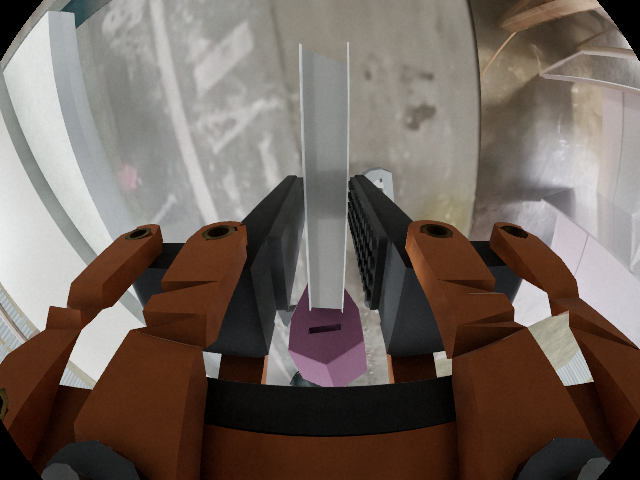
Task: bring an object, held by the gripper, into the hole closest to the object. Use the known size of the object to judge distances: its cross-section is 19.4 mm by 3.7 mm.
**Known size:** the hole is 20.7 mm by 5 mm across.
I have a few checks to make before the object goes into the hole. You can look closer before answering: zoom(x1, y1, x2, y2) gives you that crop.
zoom(230, 210, 420, 400)
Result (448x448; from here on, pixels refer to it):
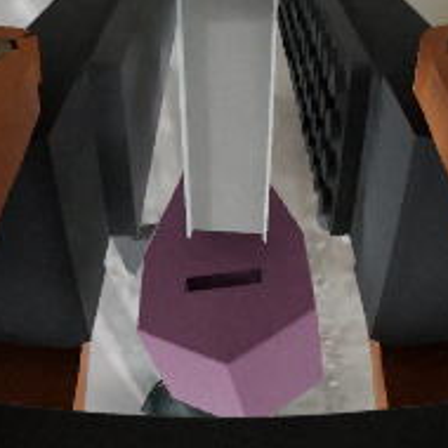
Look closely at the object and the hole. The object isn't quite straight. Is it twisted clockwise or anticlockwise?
clockwise
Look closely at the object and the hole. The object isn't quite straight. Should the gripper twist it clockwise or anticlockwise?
anticlockwise
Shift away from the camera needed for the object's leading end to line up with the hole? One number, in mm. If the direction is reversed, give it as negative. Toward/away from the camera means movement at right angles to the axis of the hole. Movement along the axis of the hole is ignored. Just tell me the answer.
-1.0
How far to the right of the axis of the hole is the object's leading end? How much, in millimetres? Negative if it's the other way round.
4.1
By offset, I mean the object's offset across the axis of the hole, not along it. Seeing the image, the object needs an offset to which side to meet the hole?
The left
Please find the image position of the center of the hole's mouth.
(223,280)
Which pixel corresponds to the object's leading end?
(227,234)
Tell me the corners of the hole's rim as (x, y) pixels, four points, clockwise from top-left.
(185,277), (261,267), (262,282), (185,292)
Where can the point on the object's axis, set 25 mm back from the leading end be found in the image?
(227,155)
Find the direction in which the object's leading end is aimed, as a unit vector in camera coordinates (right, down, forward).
[0.02, 0.87, 0.49]
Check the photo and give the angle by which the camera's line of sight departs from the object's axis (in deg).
45
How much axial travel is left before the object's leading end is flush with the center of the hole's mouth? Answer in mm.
16.1 mm
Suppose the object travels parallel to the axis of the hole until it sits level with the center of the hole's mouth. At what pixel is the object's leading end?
(237,273)
